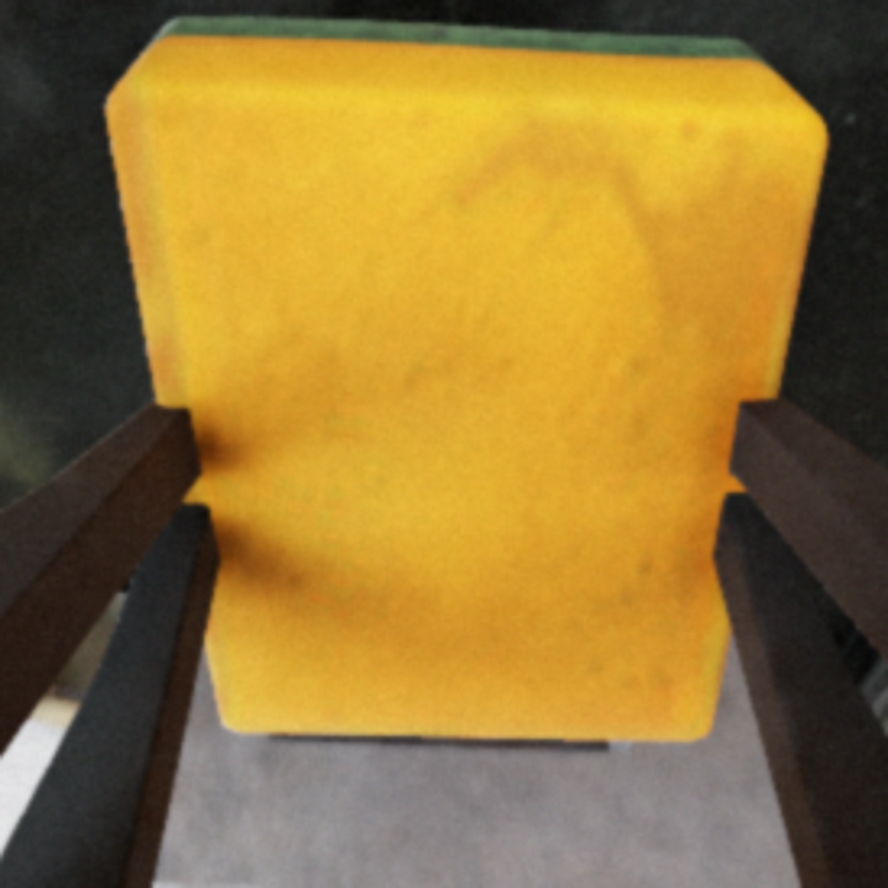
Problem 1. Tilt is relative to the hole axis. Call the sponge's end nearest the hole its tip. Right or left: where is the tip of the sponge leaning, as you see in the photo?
right
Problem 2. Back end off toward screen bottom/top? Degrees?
Toward screen top, 16°
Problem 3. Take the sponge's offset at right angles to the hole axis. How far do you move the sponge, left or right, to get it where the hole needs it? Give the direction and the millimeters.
2.3 mm right
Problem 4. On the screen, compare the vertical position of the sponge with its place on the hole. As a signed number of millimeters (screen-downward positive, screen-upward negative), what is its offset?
+11.7 mm
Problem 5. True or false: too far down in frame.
True
